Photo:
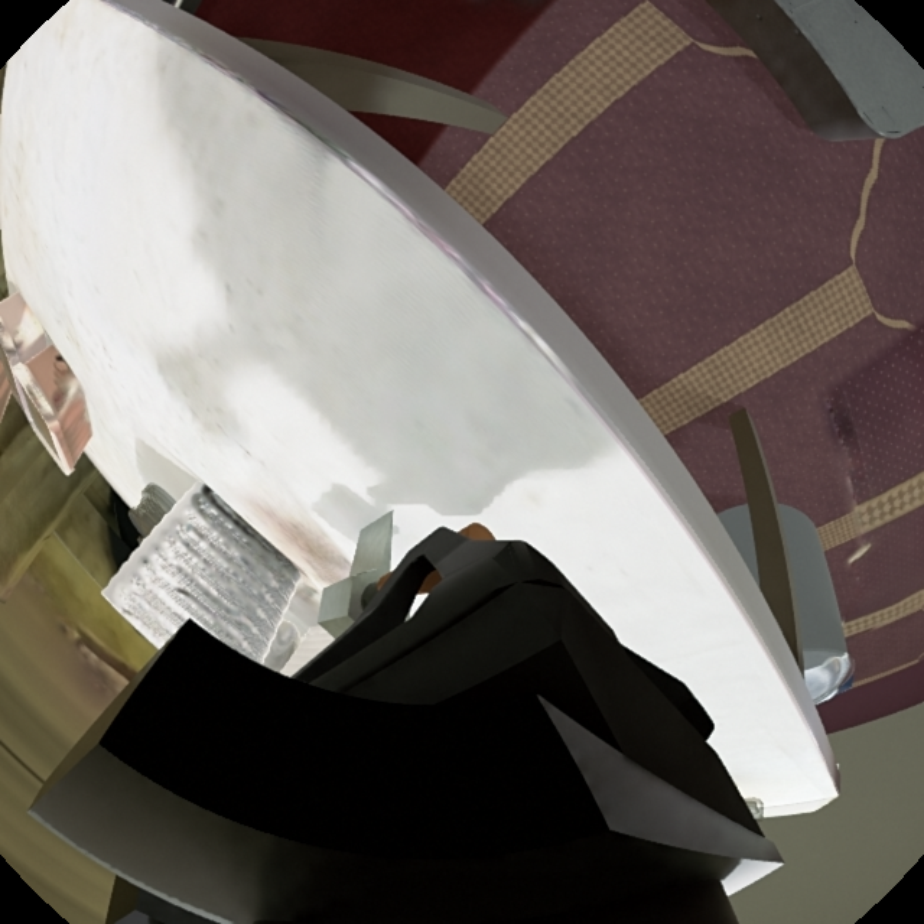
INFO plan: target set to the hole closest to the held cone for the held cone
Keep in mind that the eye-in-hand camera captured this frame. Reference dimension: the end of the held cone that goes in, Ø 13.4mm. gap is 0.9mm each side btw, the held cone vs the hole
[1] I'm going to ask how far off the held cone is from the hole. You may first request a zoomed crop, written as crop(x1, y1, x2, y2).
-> crop(310, 530, 460, 680)
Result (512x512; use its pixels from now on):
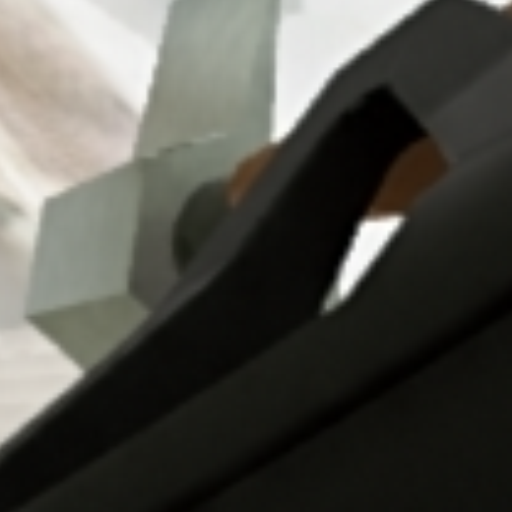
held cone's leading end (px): (252, 199)
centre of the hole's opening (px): (243, 251)
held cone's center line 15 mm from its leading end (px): (368, 159)
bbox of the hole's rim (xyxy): [171, 174, 310, 329]
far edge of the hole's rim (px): (306, 230)
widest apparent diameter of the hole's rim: 156 px
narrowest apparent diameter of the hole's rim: 134 px
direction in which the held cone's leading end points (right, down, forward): [-0.79, 0.41, 0.45]
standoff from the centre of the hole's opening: 0.51 cm
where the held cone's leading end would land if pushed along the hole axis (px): (226, 208)
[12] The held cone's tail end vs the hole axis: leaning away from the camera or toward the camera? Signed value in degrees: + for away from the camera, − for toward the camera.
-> 15
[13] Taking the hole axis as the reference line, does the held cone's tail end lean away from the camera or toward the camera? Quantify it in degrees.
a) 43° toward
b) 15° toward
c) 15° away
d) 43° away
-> c
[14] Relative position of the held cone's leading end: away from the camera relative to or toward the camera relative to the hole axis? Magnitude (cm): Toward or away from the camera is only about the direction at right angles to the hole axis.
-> 0.02 cm toward
